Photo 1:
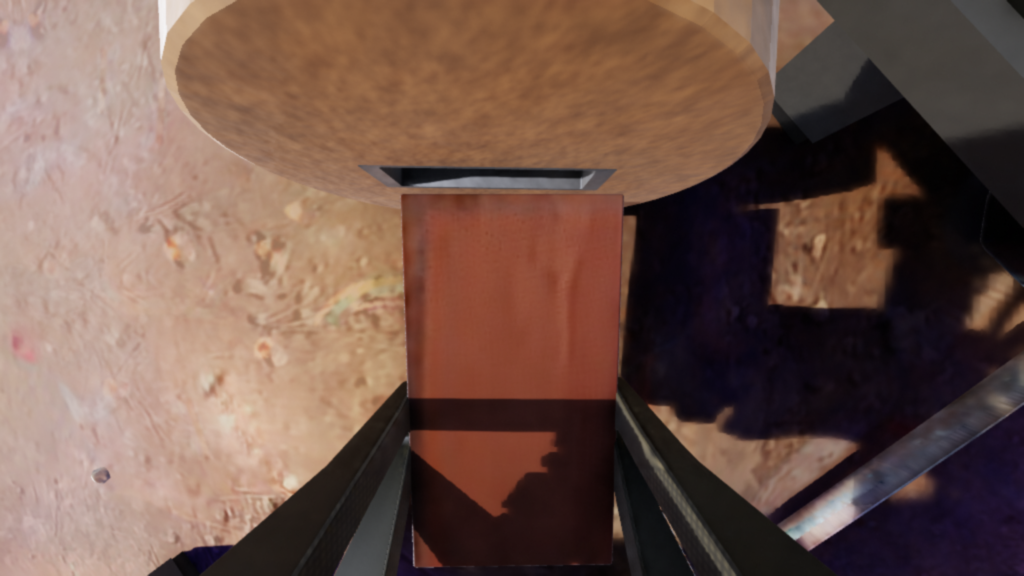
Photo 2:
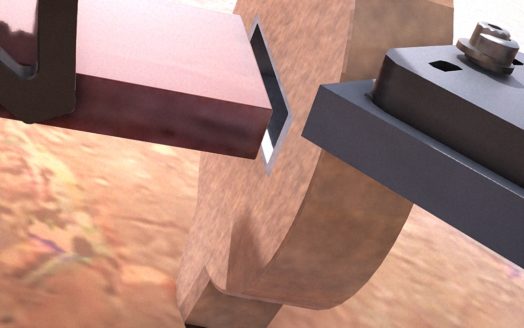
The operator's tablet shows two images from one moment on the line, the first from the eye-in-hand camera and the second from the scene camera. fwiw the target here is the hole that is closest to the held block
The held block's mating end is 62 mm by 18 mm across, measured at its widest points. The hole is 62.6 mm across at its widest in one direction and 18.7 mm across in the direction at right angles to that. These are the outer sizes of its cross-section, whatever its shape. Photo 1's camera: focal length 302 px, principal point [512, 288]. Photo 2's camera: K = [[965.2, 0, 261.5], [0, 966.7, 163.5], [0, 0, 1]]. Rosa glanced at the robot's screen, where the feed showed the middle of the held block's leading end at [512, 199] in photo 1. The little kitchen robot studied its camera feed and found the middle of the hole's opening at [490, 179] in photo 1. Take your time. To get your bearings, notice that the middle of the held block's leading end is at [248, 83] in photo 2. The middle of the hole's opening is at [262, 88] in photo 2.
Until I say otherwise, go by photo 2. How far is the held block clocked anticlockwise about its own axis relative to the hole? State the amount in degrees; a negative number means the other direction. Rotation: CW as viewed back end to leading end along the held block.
-0.7
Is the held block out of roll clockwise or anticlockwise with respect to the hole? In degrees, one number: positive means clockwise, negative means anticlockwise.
0.7
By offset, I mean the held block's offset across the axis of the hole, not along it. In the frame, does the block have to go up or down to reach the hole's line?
It has to go down in the frame.
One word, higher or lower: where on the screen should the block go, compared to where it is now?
lower
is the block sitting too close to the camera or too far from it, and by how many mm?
too close to the camera, 8.2 mm
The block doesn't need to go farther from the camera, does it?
Yes, it does.
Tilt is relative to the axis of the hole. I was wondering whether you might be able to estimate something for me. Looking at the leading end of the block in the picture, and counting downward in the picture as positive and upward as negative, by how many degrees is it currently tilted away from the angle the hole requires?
-2.9°
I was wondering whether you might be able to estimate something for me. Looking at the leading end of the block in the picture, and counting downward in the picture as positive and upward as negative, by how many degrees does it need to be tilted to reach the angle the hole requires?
+2.9°
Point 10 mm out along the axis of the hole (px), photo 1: [489, 211]
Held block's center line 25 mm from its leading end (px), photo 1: [512, 281]
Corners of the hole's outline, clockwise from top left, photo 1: [378, 167], [597, 170], [582, 189], [401, 186]
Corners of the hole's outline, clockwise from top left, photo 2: [257, 22], [288, 113], [267, 164], [240, 68]
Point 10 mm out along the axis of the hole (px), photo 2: [233, 81]
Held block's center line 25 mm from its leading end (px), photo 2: [172, 68]
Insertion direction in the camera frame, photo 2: [0.93, 0.20, 0.31]
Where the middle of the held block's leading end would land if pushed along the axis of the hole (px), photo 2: [269, 88]
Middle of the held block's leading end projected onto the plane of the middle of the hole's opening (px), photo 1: [512, 175]
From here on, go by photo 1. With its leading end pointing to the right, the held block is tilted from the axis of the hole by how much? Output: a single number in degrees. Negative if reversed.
-1.1
